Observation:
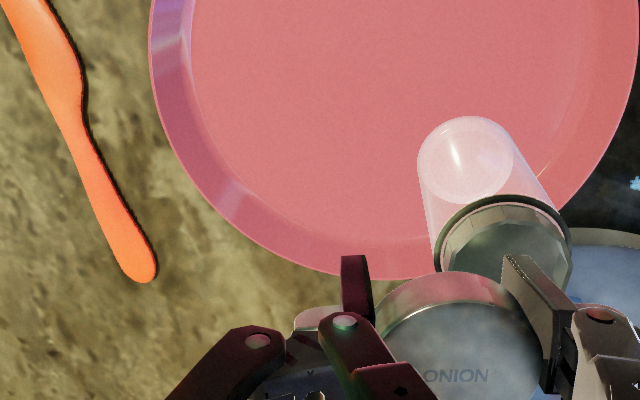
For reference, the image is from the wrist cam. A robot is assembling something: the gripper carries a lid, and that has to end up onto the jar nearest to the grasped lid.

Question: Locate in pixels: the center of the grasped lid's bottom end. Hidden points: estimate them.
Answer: (444, 341)
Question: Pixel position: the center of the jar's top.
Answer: (508, 272)
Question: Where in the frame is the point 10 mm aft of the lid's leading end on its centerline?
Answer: (452, 367)
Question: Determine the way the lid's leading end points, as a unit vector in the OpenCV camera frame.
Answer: [-0.01, -0.41, 0.91]
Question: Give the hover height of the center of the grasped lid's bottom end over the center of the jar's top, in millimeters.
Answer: 29 mm
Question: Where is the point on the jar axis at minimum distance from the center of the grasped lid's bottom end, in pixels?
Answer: (533, 336)
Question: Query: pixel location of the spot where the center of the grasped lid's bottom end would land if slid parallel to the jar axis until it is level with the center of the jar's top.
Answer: (433, 278)
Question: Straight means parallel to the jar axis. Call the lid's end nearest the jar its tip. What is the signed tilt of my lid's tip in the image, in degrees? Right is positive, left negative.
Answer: -5°
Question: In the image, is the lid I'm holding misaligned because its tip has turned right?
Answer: No
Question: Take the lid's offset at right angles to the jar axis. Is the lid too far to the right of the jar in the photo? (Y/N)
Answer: N
